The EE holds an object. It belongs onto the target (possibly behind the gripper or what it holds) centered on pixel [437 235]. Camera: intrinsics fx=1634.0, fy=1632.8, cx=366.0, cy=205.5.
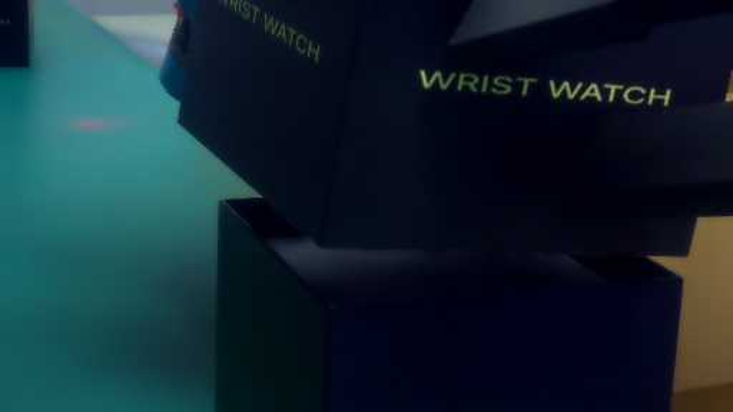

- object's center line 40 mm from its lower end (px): (451, 22)
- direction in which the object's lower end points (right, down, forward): [-0.17, 0.95, 0.27]
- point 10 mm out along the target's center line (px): (439, 196)
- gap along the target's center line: 15.3 mm
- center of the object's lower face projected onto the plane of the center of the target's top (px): (417, 248)
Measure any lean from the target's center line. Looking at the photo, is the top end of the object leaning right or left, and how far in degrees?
Right, 7°
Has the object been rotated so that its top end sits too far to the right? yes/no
yes
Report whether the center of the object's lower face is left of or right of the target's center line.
left
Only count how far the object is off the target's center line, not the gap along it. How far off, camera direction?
11.8 mm too close to the camera.
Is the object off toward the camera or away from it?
toward
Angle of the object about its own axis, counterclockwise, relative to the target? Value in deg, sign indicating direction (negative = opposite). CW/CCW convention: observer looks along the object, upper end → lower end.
+4
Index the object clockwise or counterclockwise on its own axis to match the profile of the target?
clockwise
